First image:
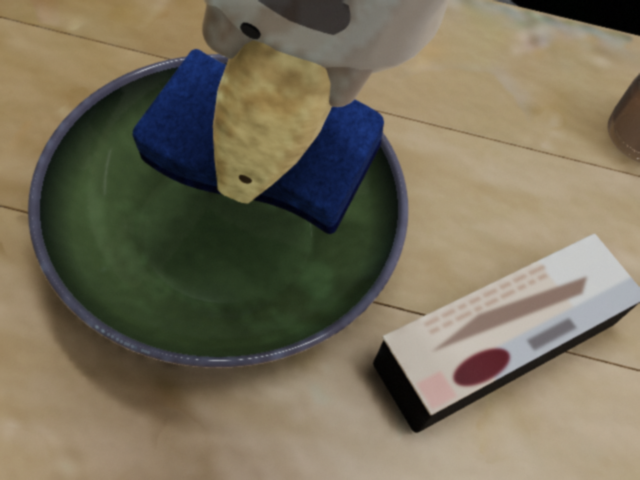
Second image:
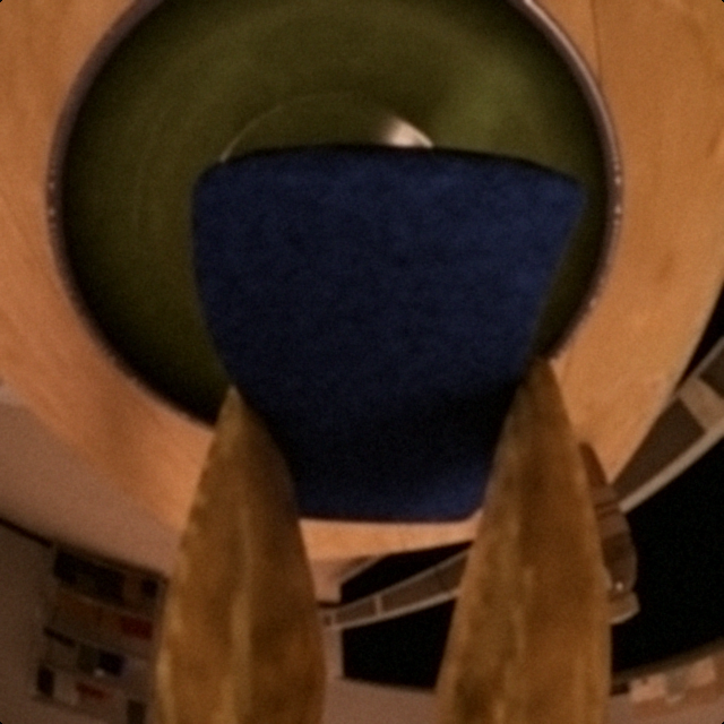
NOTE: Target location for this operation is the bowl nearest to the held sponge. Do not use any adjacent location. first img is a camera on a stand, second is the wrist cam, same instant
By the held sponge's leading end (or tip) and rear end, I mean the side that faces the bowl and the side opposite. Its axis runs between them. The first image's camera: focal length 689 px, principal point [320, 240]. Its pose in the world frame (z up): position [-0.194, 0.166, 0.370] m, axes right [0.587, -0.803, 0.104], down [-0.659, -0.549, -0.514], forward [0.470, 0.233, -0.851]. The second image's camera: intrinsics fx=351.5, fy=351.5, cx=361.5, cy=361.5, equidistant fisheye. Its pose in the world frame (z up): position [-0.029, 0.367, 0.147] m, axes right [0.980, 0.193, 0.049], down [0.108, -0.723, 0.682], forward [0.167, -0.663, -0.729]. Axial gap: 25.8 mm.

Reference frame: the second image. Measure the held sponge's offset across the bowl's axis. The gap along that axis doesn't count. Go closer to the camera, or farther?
Closer.
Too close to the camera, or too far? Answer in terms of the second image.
Too far.
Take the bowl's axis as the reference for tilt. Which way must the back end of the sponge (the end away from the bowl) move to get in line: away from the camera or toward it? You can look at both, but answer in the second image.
Away from the camera
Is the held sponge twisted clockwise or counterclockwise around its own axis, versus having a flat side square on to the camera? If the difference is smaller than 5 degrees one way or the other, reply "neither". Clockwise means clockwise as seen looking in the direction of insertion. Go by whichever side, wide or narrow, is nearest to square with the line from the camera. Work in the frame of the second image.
neither
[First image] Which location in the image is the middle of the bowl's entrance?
[224, 187]
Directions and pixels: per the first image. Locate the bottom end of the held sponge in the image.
[261, 149]
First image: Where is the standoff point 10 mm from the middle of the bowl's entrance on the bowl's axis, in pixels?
[224, 176]
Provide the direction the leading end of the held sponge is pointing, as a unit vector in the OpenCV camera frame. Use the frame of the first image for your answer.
[-0.01, 0.47, 0.88]
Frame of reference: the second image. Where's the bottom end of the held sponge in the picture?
[385, 363]
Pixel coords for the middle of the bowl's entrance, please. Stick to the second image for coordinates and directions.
[329, 273]
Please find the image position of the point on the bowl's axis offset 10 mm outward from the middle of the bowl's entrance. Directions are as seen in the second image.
[328, 290]
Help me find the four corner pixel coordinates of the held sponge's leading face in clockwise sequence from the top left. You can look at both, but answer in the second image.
[211, 162], [541, 146], [477, 472], [301, 475]
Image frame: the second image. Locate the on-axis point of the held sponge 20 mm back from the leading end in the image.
[386, 417]
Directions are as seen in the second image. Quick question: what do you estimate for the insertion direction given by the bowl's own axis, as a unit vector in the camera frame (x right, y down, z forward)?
[-0.05, -0.68, 0.73]
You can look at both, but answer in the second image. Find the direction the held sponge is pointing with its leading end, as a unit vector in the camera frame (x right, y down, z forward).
[0.04, -0.63, 0.77]
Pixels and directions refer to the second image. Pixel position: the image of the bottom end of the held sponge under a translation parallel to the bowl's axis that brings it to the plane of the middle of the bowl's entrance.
[378, 310]
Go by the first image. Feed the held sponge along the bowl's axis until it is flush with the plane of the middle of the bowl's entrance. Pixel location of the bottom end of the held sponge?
[260, 178]
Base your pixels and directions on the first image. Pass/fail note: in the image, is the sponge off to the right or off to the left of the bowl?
Off to the right
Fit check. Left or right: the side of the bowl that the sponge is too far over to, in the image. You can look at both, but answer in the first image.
Right
